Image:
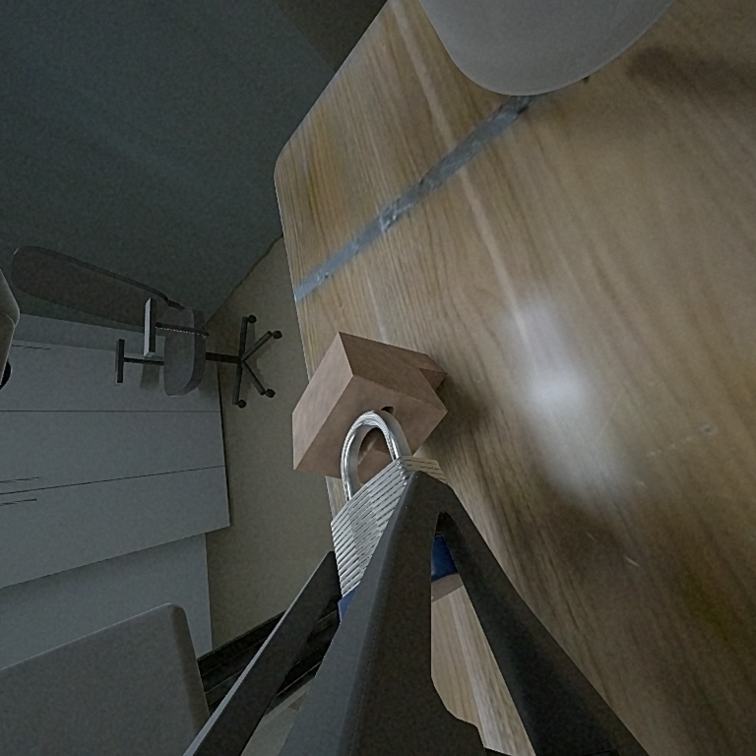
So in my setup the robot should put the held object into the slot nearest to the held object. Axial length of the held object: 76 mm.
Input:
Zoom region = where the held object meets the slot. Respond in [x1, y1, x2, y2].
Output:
[200, 300, 490, 590]
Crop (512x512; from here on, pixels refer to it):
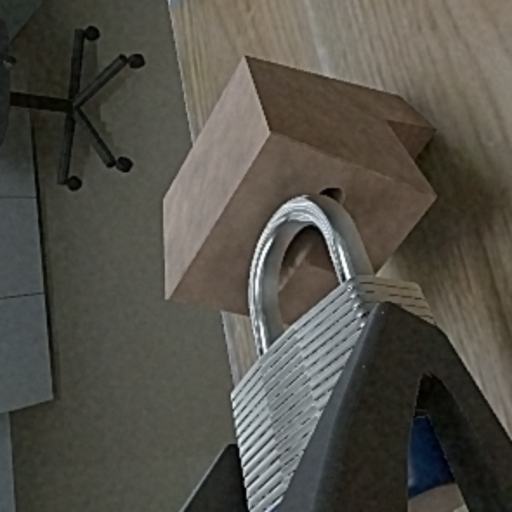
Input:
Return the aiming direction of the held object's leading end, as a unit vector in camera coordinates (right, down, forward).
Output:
[-0.26, -0.68, 0.68]
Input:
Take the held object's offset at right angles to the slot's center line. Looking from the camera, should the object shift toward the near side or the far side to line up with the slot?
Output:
Far side
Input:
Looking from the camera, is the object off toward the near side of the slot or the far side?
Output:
Near side
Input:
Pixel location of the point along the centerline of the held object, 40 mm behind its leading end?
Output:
(322, 351)
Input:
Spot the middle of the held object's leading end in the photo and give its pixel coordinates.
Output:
(282, 212)
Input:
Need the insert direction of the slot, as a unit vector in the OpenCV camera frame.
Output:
[-0.24, -0.53, 0.82]
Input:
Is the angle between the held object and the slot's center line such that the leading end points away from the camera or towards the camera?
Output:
towards
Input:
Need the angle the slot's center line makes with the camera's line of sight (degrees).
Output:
45°
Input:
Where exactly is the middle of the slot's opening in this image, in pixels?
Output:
(299, 244)
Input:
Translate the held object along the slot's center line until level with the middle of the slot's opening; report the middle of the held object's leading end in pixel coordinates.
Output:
(280, 207)
